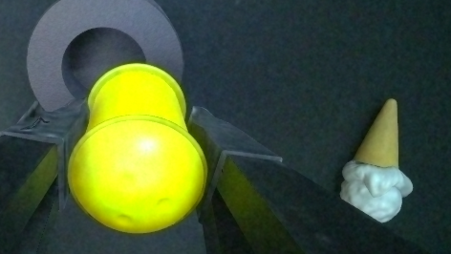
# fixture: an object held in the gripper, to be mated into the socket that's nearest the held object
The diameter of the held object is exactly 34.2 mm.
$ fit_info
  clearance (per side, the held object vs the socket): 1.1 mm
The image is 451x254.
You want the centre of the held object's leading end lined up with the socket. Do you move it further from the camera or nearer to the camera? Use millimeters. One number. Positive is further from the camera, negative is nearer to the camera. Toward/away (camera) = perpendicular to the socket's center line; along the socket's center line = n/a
-3.7

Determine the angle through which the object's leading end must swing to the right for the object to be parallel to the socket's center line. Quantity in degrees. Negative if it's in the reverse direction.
0

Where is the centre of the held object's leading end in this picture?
(136, 110)

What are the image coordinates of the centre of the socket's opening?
(104, 70)

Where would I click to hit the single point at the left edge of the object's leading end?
(87, 105)

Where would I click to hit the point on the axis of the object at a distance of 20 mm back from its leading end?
(136, 137)

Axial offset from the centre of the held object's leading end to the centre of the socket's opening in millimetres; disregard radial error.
29.6 mm

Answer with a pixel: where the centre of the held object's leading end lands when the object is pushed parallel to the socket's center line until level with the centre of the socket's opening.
(135, 82)
